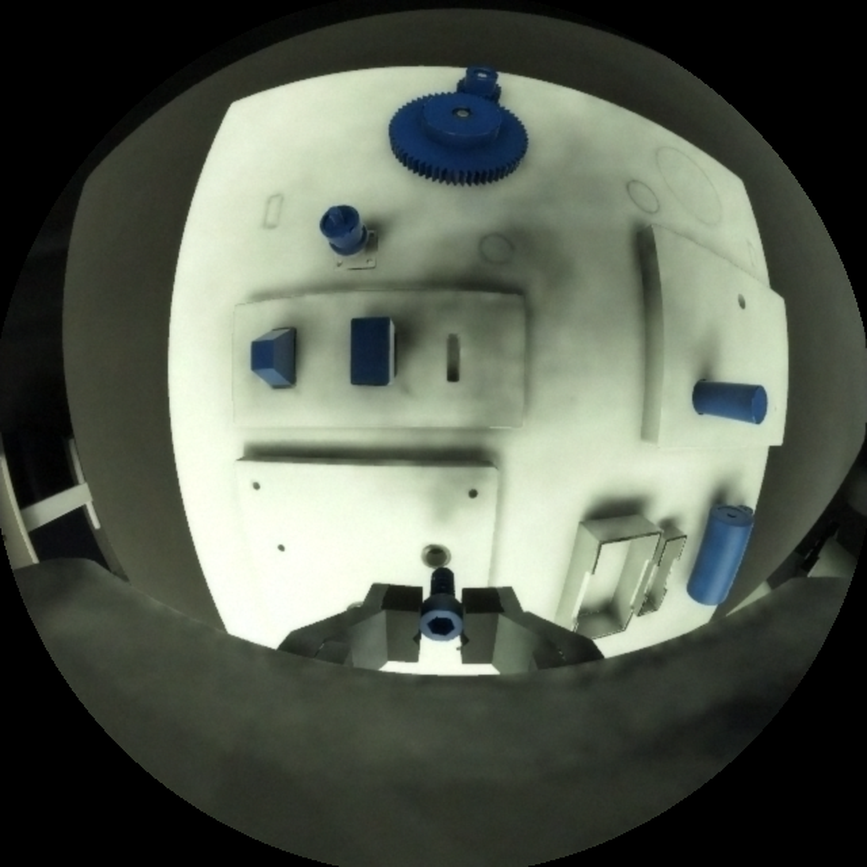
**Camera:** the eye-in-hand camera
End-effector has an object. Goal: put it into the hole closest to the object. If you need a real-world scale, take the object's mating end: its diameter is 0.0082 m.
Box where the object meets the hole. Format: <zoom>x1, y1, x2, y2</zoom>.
<zoom>340, 490, 500, 650</zoom>
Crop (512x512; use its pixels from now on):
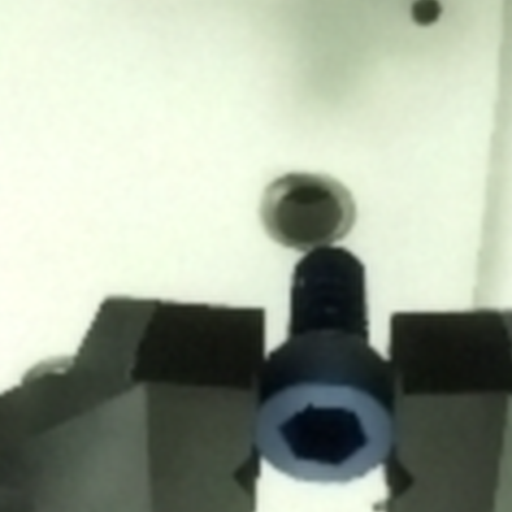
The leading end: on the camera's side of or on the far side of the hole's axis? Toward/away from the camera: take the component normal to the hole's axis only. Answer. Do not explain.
camera's side
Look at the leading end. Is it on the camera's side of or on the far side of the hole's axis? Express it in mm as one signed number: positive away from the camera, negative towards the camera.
-4.2
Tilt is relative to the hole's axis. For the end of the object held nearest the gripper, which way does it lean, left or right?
left
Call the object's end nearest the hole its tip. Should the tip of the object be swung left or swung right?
It should be swung left.
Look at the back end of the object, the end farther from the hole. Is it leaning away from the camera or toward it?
Toward it
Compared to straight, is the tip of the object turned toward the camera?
No
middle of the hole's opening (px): (308, 214)
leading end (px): (329, 274)
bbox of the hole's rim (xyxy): [274, 186, 342, 241]
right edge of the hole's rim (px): (342, 212)
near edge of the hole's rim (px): (305, 186)
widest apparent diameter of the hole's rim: 68 px
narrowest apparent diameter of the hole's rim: 55 px
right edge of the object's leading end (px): (366, 272)
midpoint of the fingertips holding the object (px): (326, 364)
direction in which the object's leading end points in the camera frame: [0.05, -0.08, 1.00]
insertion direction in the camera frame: [-0.03, -0.17, 0.98]
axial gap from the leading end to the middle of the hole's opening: 19.1 mm
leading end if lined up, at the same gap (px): (313, 304)
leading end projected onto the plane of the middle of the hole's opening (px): (321, 187)
